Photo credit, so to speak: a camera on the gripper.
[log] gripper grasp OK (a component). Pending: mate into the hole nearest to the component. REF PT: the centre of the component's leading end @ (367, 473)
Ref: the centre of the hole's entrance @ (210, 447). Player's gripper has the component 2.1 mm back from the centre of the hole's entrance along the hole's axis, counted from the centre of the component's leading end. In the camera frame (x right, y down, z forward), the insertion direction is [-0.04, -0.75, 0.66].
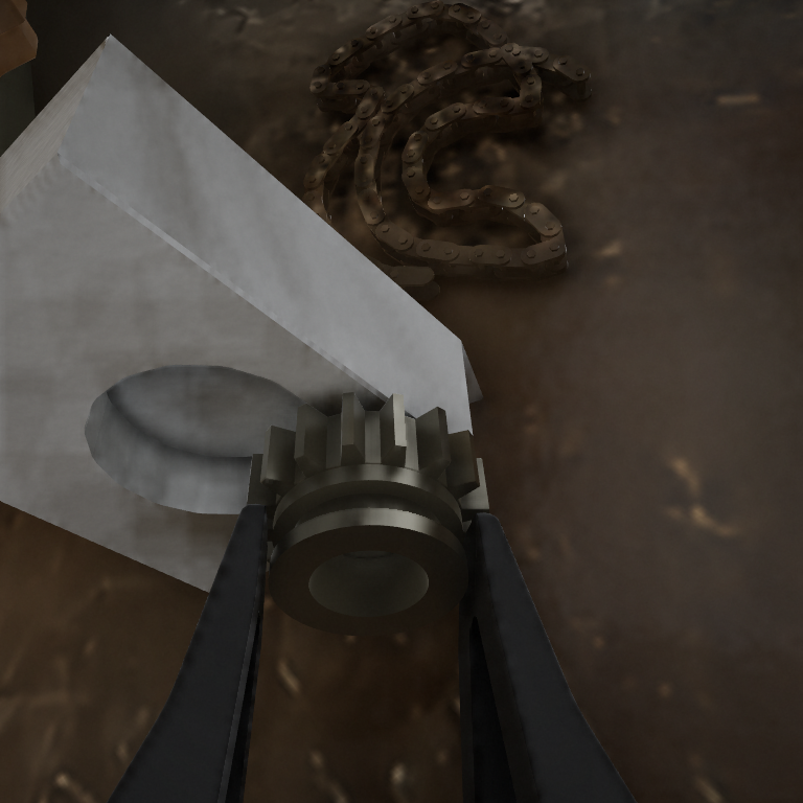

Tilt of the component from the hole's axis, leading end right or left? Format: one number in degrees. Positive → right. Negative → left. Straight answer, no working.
+0.5
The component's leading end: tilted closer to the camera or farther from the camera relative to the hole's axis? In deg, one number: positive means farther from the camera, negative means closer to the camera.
+3.9
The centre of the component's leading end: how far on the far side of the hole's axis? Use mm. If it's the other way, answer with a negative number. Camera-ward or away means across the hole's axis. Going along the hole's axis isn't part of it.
+2
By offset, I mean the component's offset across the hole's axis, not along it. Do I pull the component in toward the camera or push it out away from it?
Pull it in toward the camera, 2 mm.
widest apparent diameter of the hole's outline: 245 px
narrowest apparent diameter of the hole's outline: 147 px
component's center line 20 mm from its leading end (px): (368, 574)
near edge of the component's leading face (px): (381, 390)
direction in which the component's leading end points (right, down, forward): [-0.04, -0.70, 0.71]
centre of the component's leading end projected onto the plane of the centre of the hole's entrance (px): (367, 463)
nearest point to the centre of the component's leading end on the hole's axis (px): (208, 457)
